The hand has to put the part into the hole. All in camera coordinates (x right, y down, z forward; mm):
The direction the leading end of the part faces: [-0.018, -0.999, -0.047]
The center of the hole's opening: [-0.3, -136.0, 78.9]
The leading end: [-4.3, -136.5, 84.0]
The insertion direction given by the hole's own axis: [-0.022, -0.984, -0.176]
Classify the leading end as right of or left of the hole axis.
left

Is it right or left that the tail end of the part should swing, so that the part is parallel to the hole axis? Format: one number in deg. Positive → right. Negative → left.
0

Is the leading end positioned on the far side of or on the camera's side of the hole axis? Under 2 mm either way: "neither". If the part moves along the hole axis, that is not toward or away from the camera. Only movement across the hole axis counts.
far side

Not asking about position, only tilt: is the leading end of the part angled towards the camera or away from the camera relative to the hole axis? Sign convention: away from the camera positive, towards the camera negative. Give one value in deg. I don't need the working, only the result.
7
